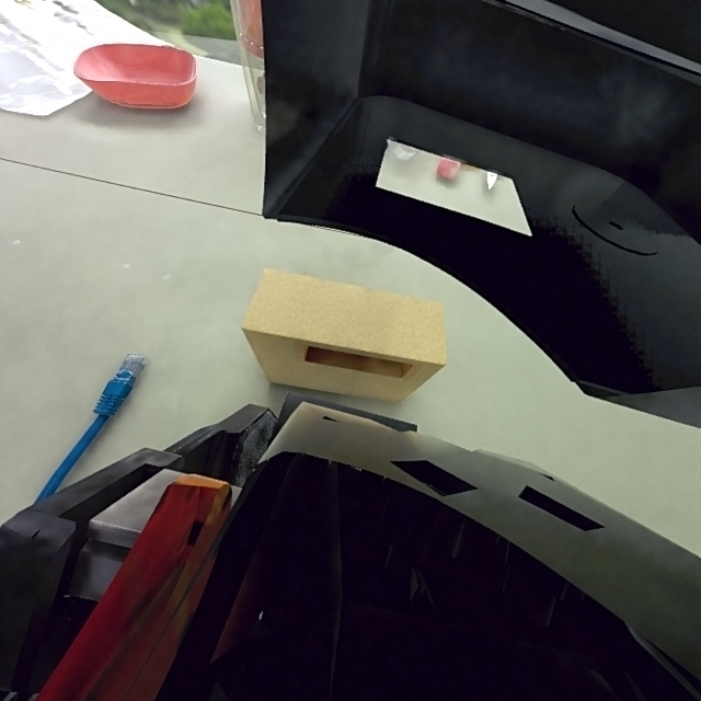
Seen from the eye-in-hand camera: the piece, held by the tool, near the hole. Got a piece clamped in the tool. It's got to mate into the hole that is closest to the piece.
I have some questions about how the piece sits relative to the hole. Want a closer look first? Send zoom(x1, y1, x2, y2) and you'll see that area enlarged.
zoom(210, 270, 420, 480)
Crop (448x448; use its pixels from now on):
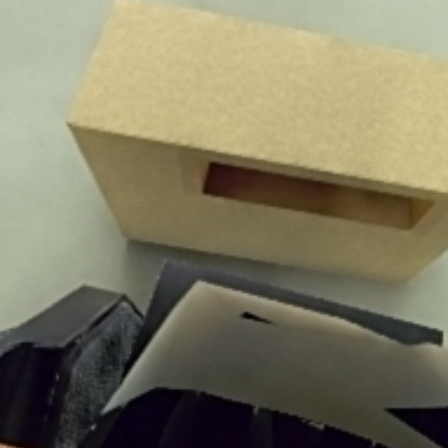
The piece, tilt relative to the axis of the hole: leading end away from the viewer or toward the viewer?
Away
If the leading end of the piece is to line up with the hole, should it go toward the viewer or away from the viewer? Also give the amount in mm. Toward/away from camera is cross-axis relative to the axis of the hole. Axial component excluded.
Away, 9.3 mm
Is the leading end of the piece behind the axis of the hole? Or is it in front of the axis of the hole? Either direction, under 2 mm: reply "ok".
In front
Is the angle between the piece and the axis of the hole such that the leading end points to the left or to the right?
Right
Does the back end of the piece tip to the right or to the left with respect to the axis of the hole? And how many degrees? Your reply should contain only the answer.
Left, 4°
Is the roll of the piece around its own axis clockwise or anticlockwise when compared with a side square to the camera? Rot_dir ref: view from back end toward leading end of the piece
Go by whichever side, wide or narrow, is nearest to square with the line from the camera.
Clockwise
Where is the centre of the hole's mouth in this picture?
[312, 197]
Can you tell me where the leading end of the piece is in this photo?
[298, 308]
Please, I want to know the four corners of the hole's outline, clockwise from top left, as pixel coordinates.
[199, 159], [436, 201], [410, 230], [201, 194]
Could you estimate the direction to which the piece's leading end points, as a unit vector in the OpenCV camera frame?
[0.20, -0.82, 0.54]
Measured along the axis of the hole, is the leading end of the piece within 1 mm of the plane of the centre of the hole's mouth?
No
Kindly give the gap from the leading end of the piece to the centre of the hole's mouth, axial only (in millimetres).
29.9 mm
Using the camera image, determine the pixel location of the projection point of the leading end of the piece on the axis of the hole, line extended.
[297, 318]
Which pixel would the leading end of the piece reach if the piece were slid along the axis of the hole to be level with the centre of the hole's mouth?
[315, 180]
